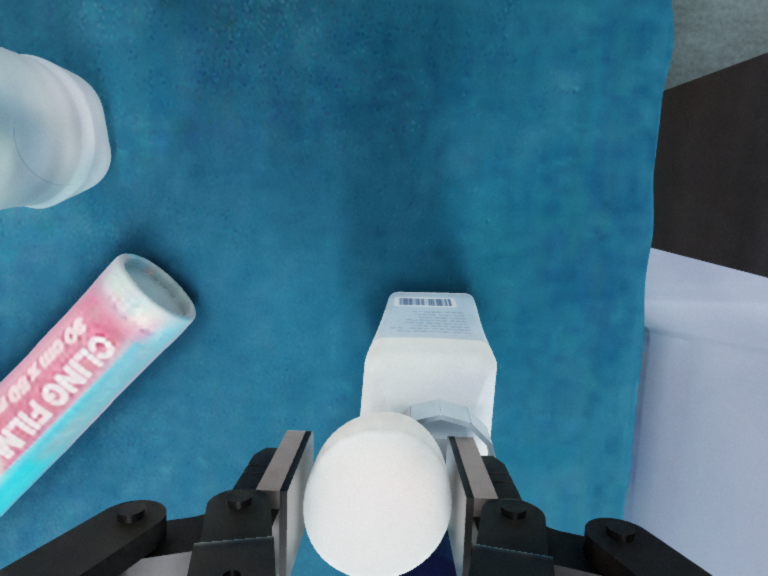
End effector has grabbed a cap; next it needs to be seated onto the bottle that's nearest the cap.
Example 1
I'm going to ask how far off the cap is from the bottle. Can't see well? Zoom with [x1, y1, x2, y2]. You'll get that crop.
[160, 136, 600, 576]
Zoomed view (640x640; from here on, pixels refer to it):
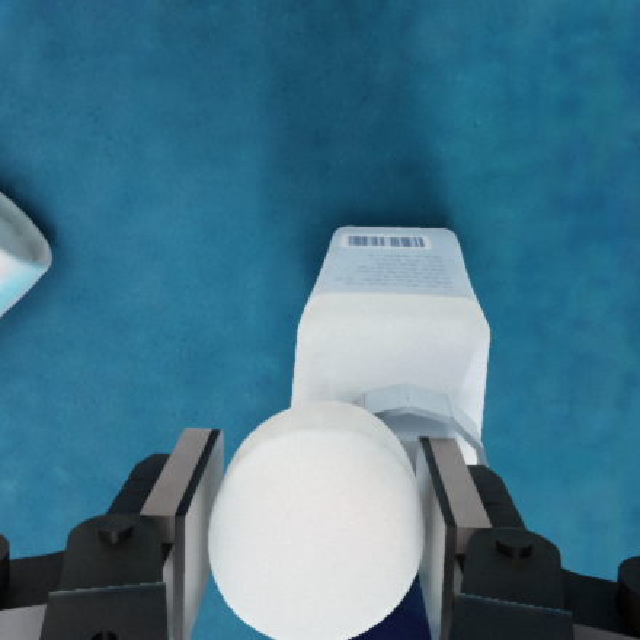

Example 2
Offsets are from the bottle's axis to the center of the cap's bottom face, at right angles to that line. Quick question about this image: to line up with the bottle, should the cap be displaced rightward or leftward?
It should be displaced rightward.

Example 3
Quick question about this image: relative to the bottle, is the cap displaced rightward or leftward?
It's displaced leftward.

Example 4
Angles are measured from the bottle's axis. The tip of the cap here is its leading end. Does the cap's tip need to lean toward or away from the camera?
It needs to lean toward the camera.

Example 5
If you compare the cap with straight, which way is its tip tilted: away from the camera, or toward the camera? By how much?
Away from the camera, 10 degrees

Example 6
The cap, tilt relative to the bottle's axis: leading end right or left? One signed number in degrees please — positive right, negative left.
-1

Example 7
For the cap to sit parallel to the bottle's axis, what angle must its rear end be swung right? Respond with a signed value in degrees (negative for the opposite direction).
-1
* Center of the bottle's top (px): [405, 487]
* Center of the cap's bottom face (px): [319, 501]
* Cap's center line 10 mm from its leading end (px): [317, 522]
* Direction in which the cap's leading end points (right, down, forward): [0.02, -0.01, 1.00]
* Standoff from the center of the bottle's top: 6 mm
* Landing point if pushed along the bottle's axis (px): [320, 483]
